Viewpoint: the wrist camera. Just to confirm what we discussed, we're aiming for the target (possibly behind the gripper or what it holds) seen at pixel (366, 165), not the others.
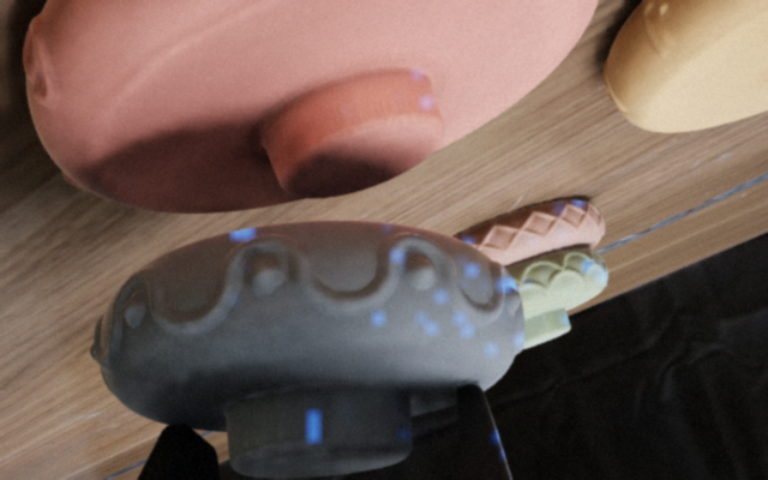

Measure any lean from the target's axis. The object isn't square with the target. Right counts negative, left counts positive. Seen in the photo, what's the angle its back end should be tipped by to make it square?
-13°
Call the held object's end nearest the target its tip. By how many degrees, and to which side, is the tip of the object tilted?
13° to the right
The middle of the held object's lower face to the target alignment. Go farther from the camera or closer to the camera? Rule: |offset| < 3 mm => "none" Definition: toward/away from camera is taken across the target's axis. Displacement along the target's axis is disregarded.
closer
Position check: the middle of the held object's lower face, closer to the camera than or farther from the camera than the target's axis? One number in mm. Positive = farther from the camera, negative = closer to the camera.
8
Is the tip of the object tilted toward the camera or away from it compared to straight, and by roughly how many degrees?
Away from the camera, 8°
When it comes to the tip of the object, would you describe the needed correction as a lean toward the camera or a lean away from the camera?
Toward
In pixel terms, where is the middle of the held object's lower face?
(311, 288)
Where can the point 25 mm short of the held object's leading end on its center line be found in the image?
(322, 455)
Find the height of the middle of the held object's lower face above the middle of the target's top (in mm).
13 mm
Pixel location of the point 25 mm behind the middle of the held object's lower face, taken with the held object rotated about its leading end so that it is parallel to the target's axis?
(364, 448)
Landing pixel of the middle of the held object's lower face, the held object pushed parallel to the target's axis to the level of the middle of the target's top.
(285, 211)
